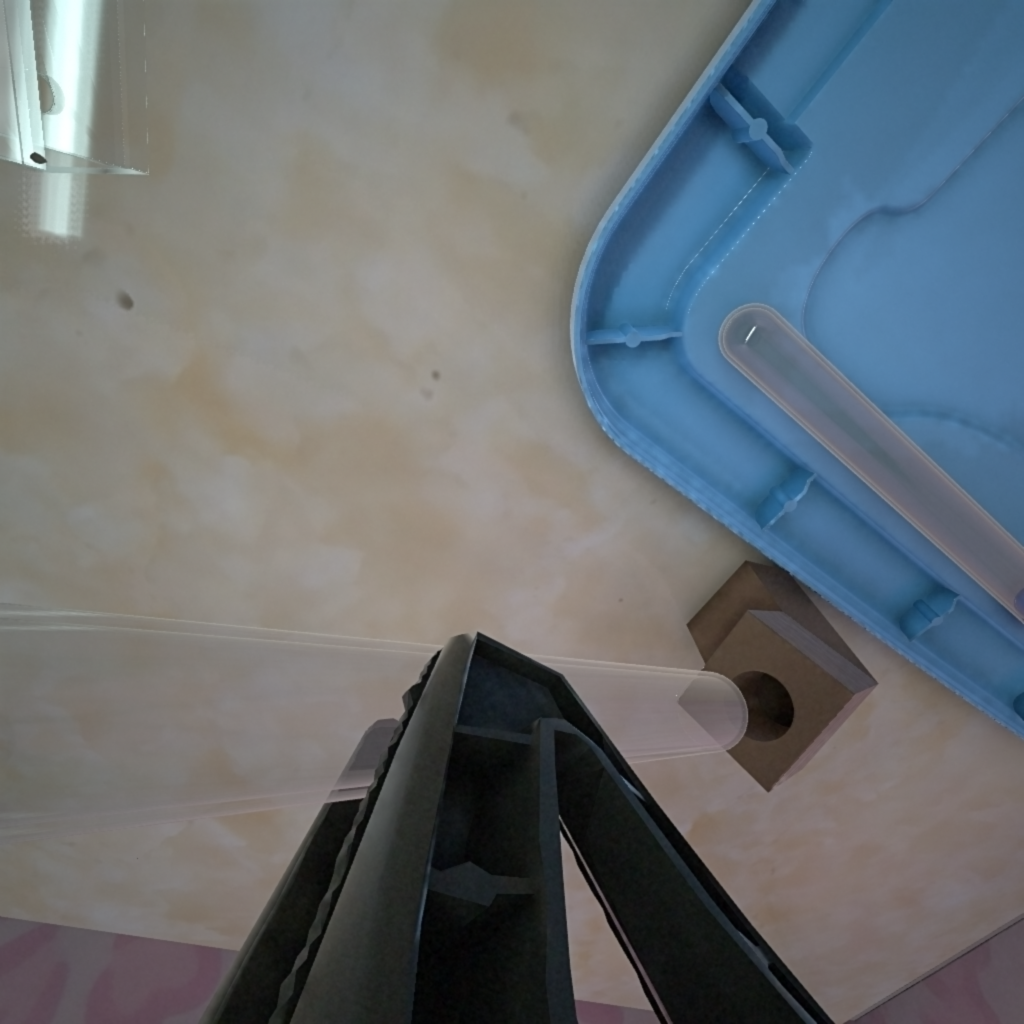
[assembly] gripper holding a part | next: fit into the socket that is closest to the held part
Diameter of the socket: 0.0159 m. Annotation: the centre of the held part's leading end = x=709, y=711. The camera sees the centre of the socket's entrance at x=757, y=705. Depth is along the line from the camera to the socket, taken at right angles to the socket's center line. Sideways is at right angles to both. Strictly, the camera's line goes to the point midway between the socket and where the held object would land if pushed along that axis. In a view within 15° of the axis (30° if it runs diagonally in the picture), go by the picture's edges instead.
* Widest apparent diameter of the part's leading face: 83 px
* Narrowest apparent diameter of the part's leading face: 71 px
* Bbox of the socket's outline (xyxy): [724, 670, 794, 741]
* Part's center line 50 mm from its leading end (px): x=561, y=712
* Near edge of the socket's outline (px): x=790, y=695
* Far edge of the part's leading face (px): x=676, y=721
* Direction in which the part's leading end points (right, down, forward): [0.65, 0.24, 0.72]
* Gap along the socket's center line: 28 mm
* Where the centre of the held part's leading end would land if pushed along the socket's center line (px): x=756, y=697
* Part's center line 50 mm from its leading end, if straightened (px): x=563, y=752

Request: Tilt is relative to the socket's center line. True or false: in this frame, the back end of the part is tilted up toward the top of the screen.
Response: True
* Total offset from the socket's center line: 2 mm
